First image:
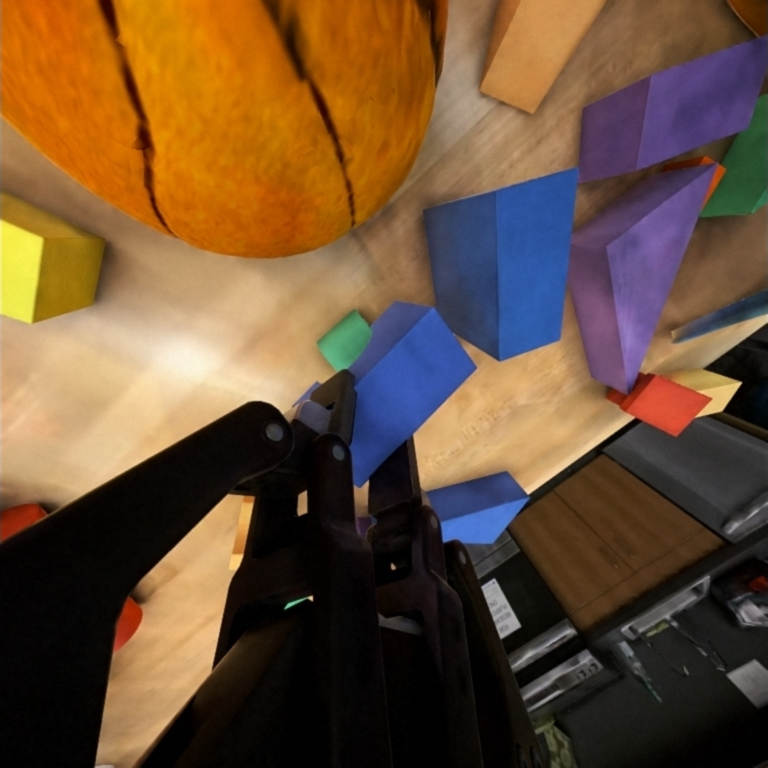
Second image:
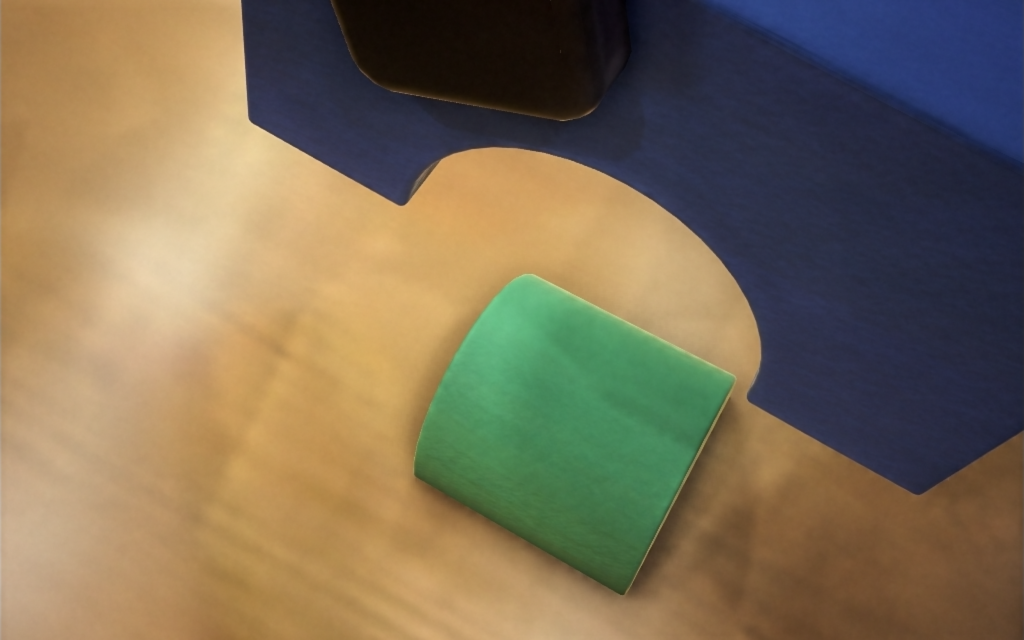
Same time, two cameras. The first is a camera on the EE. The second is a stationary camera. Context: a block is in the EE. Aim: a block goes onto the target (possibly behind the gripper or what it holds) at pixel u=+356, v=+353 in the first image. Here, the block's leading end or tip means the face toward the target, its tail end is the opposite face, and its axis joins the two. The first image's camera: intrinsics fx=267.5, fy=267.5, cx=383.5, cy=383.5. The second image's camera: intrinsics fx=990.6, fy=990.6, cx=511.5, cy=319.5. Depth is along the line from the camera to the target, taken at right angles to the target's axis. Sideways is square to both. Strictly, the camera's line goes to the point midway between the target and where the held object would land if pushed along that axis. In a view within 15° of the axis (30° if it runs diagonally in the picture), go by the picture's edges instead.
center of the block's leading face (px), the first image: x=366, y=375
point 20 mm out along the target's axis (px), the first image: x=362, y=365
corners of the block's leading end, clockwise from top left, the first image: x=395, y=299, x=434, y=348, x=342, y=443, x=290, y=406
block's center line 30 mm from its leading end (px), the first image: x=387, y=397
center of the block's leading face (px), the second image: x=644, y=182
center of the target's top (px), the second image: x=591, y=369
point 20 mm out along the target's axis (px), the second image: x=610, y=286
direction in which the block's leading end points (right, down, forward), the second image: [-0.19, 0.49, 0.85]
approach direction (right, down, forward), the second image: [-0.05, 0.54, 0.84]
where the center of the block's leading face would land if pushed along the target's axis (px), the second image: x=601, y=361
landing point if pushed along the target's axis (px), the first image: x=355, y=351
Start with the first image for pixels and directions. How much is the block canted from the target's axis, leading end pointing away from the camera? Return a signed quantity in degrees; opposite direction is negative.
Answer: 3.9
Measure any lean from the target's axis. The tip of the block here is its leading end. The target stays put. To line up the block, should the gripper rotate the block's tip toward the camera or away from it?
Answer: Rotate the tip 3.9° toward the camera.
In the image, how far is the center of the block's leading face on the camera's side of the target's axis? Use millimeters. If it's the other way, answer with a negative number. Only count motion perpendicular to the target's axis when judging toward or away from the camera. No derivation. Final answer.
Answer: 2
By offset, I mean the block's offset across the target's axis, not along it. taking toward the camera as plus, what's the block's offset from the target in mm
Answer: +2 mm
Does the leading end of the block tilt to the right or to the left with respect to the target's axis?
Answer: left
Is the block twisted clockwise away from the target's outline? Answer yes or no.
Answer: No
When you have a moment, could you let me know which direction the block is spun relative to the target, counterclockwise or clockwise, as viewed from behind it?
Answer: Counterclockwise
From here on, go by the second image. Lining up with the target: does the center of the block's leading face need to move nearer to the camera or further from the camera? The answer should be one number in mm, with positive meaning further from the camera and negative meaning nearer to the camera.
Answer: -2
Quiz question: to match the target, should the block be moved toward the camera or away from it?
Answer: Toward it
